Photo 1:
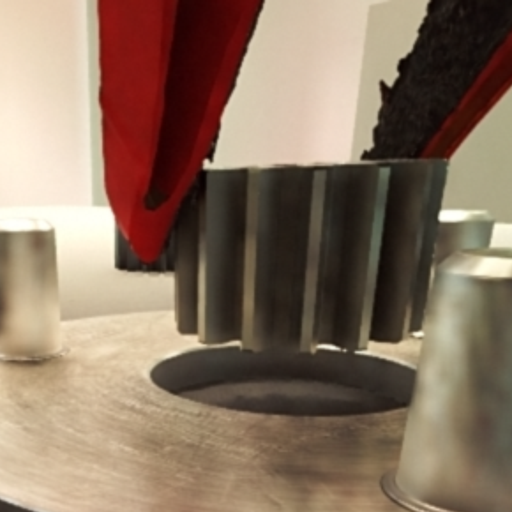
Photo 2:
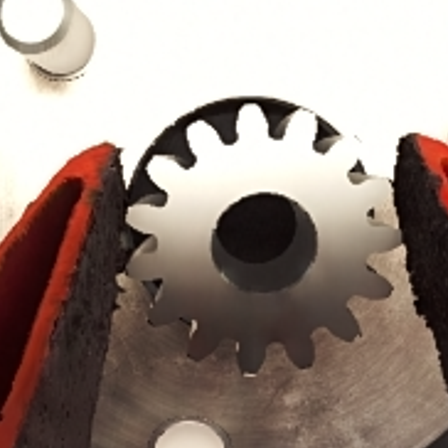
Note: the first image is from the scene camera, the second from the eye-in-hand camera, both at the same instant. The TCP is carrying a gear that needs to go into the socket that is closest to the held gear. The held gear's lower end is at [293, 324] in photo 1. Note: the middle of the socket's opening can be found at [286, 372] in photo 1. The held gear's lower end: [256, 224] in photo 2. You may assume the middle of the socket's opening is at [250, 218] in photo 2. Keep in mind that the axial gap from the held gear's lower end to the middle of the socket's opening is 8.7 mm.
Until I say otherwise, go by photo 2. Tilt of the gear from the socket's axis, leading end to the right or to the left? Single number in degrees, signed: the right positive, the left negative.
+2
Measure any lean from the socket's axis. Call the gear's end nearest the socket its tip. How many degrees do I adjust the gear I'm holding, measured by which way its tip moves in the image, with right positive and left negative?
-2°
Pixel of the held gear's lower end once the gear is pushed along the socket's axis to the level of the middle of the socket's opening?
[252, 219]
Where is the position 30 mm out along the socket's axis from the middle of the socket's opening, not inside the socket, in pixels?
[266, 238]
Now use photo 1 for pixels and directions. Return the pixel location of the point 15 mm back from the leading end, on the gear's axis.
[299, 233]
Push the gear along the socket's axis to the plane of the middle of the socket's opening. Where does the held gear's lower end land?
[288, 372]
